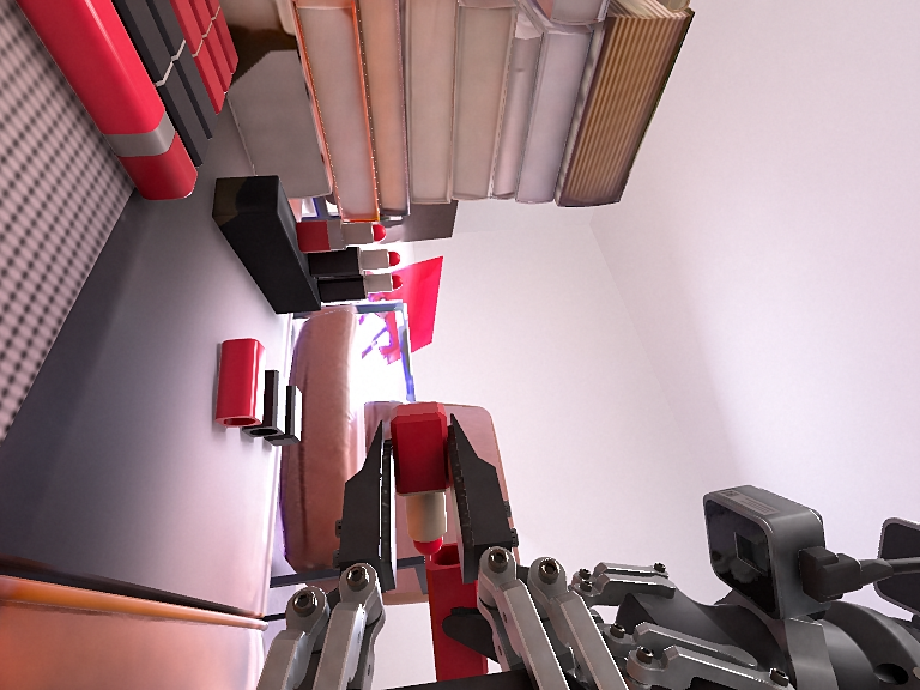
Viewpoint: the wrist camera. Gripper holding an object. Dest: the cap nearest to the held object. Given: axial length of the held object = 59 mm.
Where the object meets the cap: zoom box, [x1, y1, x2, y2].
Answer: [350, 430, 520, 600]
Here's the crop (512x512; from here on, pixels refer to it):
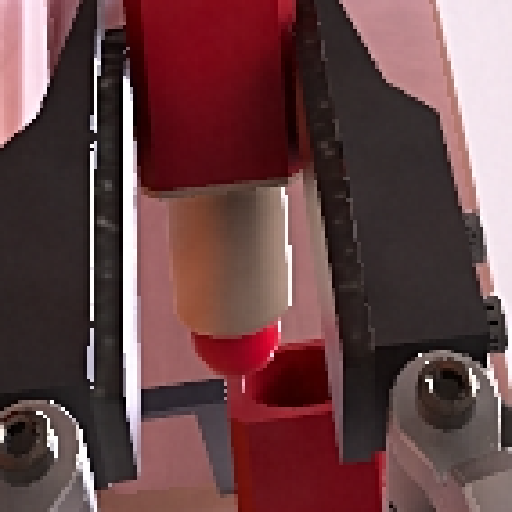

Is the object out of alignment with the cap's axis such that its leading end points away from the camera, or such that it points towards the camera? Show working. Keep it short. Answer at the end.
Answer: If it were straight, the object would be seen about 65° from end-on
It's seen about 57° from end-on
Its rear end leans 65 - 57 = 8° towards the camera, so its leading end points away from the camera
Answer: Away

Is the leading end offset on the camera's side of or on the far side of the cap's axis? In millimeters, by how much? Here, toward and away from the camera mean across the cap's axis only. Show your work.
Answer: Leading end at (238, 367), cap at (302, 376)
Gap along the axis ≈ 3.8 mm
Pushed straight in, it lands at (241, 395)
Its miss has a component of 11.1 px towards the camera
Scale that way ≈ 3.62 px/mm
Offset = 11.1 / 3.62 = 3.1 mm
Answer: 3.1 mm to the camera's side

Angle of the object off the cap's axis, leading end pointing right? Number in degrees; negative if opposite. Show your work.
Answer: Leading end at (238, 367)
30 mm back along its center line: (221, 153)
If it were straight, that would be at (217, 142)
The difference has a component of 3.6 px right
At about 7.7 px/mm, that's 3.6 / 7.7 = 0.5 mm
Its rear end leans asin(0.5 / 30) = 1° that way, so its leading end points left
Answer: -1
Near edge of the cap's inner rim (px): (307, 407)
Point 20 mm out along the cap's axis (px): (289, 230)
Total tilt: 7°
